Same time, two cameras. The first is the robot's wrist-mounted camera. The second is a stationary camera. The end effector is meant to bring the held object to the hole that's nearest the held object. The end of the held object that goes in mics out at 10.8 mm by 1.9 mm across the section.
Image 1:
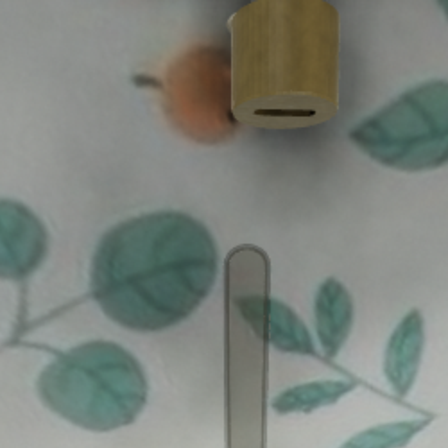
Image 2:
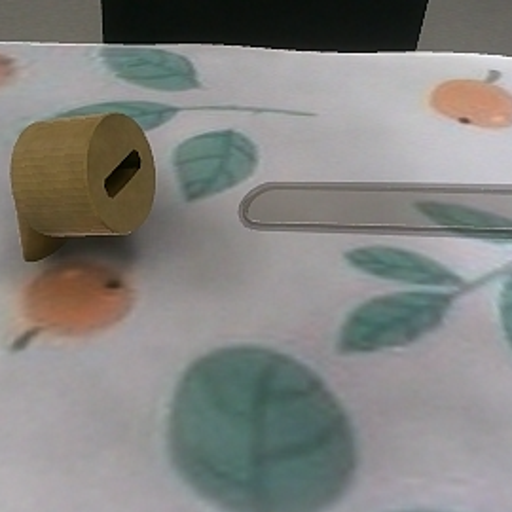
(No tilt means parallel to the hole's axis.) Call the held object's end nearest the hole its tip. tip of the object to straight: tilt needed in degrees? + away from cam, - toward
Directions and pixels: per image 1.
+5°

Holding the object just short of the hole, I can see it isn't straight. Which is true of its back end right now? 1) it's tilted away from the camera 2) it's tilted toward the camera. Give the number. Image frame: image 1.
1

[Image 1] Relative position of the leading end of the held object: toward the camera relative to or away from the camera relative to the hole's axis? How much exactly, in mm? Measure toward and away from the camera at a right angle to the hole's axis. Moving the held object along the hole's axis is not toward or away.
2.0 mm away

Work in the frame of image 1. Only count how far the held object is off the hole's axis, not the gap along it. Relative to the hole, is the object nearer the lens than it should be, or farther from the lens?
Farther

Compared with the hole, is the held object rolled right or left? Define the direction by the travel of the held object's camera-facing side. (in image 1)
left

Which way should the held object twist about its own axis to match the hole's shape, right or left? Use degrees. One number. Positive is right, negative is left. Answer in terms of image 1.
+12

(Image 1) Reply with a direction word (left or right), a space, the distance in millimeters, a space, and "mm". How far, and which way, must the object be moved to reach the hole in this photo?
right 8.1 mm

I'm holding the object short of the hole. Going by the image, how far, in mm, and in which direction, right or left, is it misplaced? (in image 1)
8.1 mm, left

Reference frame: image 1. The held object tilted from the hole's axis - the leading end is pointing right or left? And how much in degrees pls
1° right

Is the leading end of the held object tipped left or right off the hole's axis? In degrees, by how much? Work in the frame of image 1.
1° right
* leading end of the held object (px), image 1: (247, 243)
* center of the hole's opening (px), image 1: (284, 112)
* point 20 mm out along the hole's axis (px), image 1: (284, 211)
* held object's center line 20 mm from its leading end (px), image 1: (246, 334)
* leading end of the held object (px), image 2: (240, 204)
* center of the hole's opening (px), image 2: (123, 173)
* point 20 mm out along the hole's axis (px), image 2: (218, 167)
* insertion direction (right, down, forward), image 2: [-0.87, -0.03, 0.49]
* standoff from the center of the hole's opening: 26.5 mm
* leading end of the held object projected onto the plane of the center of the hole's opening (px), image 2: (109, 210)
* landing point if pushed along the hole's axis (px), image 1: (246, 116)

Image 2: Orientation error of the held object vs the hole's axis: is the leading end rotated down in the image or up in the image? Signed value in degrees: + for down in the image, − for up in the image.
-4

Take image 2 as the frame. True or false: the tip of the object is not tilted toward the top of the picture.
False
